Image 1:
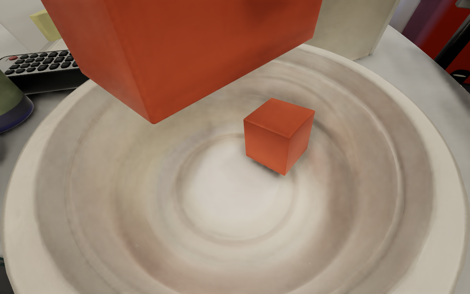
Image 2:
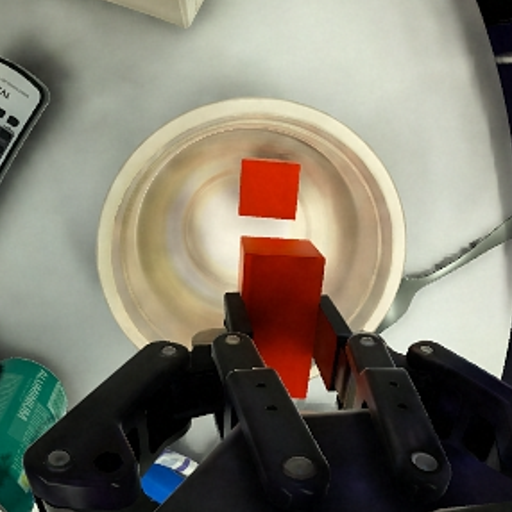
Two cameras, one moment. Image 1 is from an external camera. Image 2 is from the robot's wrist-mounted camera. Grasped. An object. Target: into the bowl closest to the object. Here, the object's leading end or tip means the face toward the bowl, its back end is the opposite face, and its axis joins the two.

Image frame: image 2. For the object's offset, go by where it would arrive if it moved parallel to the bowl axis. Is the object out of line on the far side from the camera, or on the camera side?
On the far side from the camera, 10.4 mm.
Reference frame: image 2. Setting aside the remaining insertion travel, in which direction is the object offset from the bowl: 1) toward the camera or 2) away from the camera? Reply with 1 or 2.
2
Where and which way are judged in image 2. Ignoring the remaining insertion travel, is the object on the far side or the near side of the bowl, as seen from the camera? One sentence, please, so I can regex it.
It is on the far side.
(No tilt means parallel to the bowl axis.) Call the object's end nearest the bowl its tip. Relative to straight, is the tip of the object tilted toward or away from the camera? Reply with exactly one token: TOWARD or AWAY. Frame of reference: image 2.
AWAY
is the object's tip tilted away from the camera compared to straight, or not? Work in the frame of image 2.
yes
